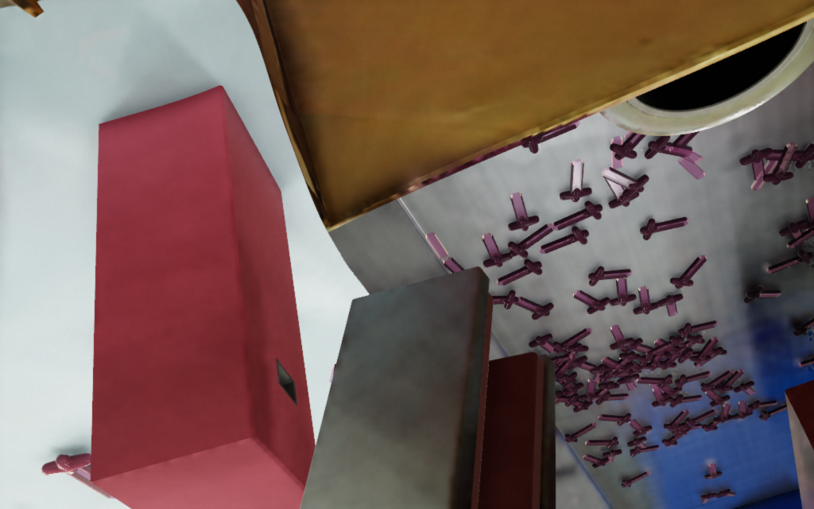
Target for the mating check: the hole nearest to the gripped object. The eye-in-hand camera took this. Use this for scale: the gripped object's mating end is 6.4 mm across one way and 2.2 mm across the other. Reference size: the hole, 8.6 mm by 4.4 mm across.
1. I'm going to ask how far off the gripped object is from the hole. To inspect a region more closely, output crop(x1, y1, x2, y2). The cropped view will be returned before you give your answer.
crop(260, 330, 380, 450)
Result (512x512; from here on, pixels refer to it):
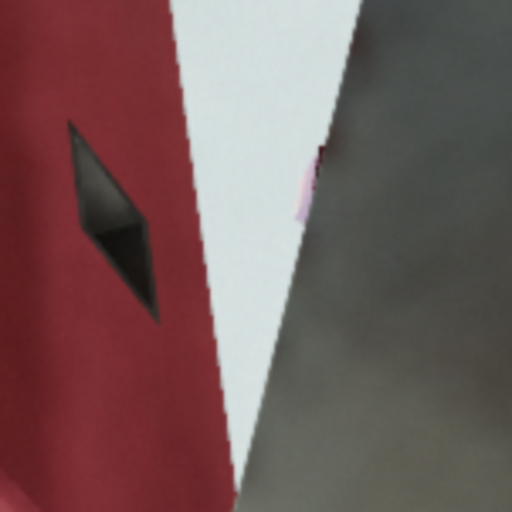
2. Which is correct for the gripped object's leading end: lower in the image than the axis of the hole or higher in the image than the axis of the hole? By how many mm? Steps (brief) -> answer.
Leading end at [317, 217], hole at [114, 224]
Gap along the axis ≈ 8.7 mm
Pushed straight in, it lands at [127, 271]
Its miss has a component of 48.9 px down in the image
Scale that way ≈ 23.23 px/mm
Offset = 48.9 / 23.23 = 2.1 mm
So: Lower, 2.1 mm
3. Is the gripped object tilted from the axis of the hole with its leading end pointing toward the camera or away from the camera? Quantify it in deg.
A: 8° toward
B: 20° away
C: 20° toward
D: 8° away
B
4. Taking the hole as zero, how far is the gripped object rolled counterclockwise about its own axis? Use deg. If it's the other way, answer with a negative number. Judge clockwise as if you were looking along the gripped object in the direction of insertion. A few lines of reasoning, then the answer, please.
Across its leading end, its midline runs from [314, 237] to [320, 198]
Matched to the hole, that would run from [317, 239] to [318, 196]
So it's rolled about 11° clockwise
So: -11
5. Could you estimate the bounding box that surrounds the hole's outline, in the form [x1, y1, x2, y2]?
[76, 136, 152, 309]
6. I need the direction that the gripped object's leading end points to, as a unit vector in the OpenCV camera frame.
[-0.86, 0.28, 0.42]
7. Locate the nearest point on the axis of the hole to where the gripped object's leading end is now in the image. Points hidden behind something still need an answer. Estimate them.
[305, 170]
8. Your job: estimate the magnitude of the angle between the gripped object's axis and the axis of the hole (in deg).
20°
